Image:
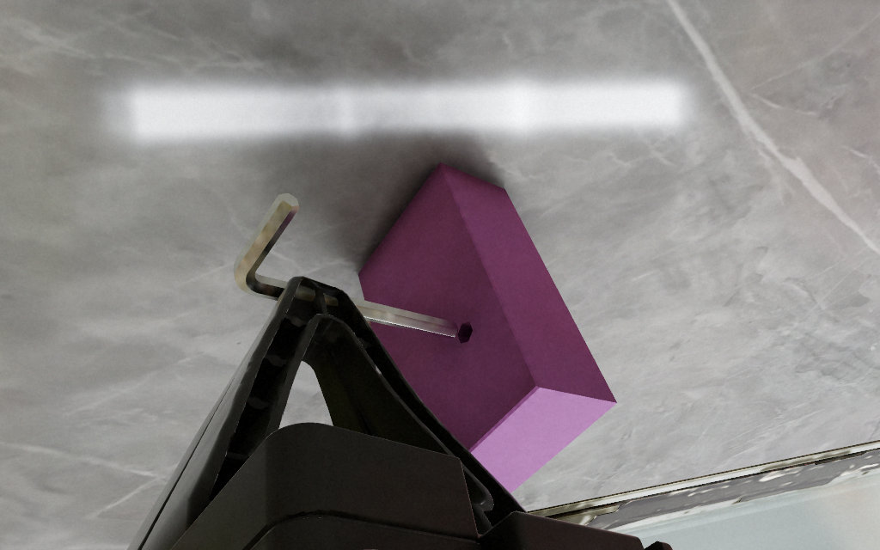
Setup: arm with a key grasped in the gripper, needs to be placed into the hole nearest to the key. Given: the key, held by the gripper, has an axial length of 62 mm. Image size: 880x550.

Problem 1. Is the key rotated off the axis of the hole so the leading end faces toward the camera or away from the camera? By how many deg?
5° away
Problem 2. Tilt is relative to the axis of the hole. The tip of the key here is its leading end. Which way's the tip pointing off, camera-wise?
Away from the camera.
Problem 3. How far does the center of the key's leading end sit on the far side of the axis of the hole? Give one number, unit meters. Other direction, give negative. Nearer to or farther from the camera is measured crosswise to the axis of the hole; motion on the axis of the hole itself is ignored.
0.0002
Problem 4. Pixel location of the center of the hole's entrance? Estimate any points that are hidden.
(465,332)
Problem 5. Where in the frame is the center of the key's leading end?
(453,330)
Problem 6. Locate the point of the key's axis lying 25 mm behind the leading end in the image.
(375,311)
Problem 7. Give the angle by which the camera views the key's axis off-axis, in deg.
49
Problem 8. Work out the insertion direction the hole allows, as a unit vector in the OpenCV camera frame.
[0.79, 0.23, 0.56]
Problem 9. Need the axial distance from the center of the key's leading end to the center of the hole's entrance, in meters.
0.0035
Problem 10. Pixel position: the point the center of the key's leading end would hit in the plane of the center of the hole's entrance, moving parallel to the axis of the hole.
(464,333)
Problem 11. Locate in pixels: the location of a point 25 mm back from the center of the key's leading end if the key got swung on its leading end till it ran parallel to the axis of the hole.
(371,310)
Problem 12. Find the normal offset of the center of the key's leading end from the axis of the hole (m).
0.0003
